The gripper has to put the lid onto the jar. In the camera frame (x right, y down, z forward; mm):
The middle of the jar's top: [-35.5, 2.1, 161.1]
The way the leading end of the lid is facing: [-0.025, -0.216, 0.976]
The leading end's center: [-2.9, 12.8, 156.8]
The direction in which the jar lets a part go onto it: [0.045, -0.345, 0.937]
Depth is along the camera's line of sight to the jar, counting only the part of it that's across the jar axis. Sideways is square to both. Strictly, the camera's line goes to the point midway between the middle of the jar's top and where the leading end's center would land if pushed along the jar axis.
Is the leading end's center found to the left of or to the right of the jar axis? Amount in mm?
33.7 mm right

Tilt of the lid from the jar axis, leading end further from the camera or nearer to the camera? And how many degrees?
9 degrees further

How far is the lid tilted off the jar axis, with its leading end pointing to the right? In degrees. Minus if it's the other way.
-1
